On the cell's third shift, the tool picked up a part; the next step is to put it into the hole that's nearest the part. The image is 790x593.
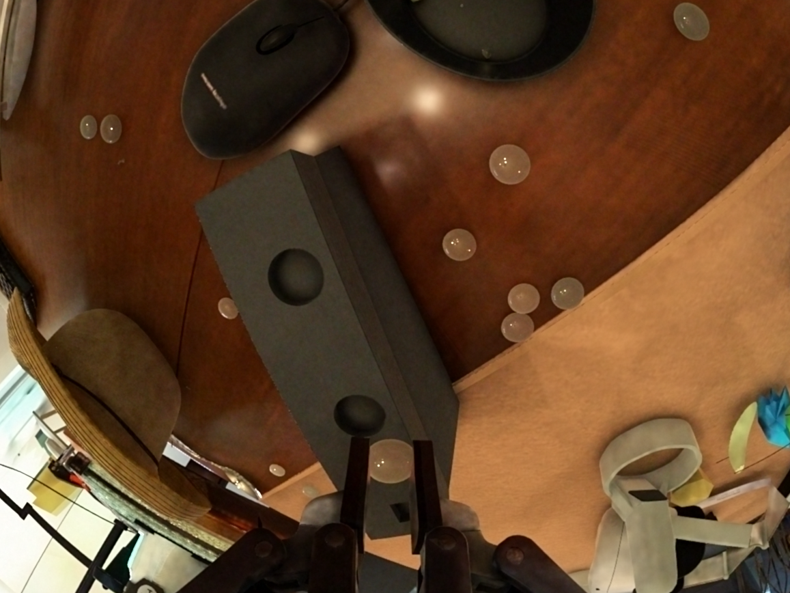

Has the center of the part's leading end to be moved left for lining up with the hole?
yes

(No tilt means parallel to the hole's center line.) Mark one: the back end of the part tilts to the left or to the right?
right

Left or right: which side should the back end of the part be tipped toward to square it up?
Left

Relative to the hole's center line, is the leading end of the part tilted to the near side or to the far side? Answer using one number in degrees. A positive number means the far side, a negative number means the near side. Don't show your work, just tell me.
0

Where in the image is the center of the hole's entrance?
(359, 416)

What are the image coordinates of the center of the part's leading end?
(390, 454)

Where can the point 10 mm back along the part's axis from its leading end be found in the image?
(390, 472)

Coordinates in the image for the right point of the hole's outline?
(385, 422)

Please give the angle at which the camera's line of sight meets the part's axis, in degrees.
42

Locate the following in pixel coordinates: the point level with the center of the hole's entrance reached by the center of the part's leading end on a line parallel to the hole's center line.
(394, 424)

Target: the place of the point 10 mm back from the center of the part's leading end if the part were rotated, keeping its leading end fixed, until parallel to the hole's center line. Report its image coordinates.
(388, 472)
